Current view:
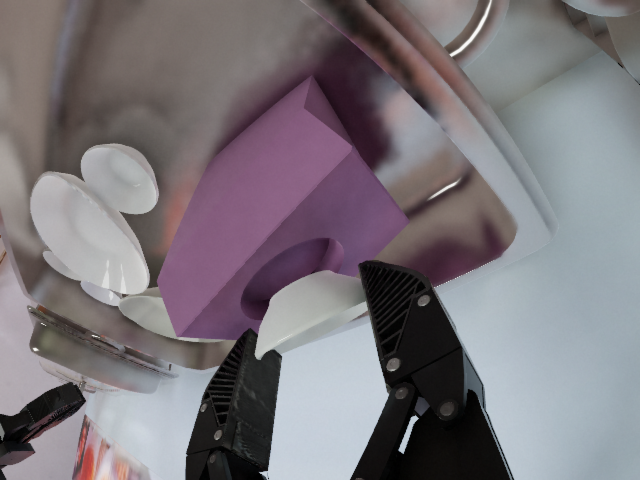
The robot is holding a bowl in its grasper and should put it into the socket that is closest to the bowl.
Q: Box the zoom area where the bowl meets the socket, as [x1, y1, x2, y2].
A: [170, 170, 390, 390]
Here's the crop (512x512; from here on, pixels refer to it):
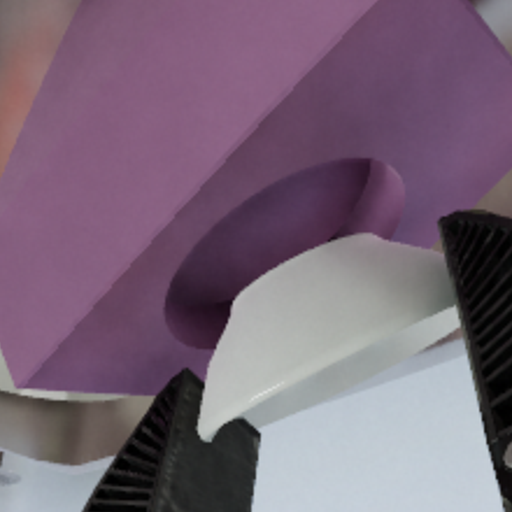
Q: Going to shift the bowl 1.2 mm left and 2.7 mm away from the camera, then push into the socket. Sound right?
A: Not yet. Tilt the bowl's rear end 8° right and 13° towards the camera, pivoting on its leading end. Then make that move, and push it straight in.
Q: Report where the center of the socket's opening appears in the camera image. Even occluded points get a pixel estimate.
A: (290, 262)
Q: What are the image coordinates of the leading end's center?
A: (305, 274)
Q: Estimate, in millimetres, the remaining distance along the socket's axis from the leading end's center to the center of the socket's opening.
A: 6.0 mm
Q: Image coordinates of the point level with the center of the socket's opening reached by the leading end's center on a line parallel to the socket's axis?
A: (292, 255)
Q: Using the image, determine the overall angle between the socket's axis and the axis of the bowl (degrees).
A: 15°
